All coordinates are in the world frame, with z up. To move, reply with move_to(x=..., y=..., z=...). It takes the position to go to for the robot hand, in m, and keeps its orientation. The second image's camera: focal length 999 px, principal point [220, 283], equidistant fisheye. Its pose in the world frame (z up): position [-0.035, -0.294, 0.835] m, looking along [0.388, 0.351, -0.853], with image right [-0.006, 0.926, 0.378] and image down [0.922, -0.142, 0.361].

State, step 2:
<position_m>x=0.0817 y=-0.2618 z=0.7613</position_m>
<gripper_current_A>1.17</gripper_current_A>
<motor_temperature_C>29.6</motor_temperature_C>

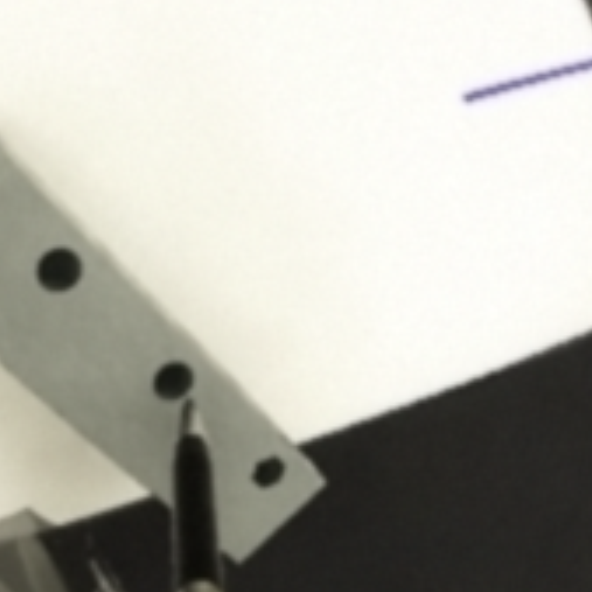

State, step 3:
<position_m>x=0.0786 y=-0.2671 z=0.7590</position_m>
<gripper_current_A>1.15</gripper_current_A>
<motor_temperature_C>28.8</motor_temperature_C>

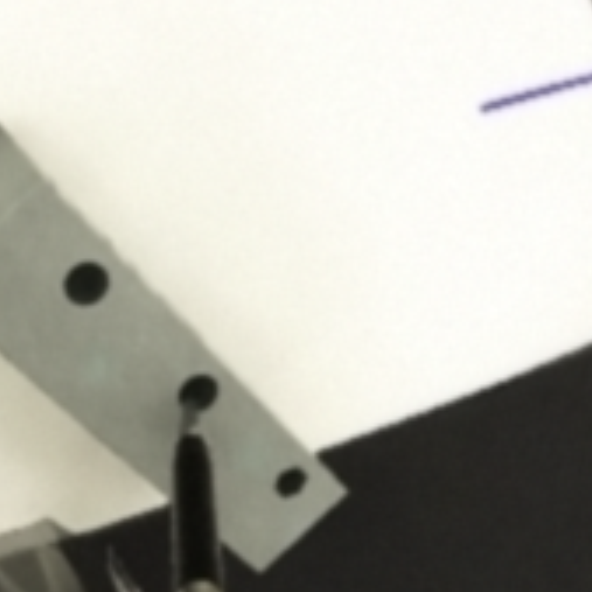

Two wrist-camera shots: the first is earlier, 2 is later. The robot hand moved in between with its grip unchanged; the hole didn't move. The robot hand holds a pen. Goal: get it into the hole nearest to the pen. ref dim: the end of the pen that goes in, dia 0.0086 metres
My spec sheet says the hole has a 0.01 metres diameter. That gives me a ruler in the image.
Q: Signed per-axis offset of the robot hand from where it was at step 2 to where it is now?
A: x=-0.0031 y=-0.0053 z=-0.0023
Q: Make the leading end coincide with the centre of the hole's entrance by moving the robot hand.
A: move_to(x=0.0786, y=-0.2639, z=0.7564)
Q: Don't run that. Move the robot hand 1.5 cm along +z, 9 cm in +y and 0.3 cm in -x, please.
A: move_to(x=0.0756, y=-0.1771, z=0.7740)
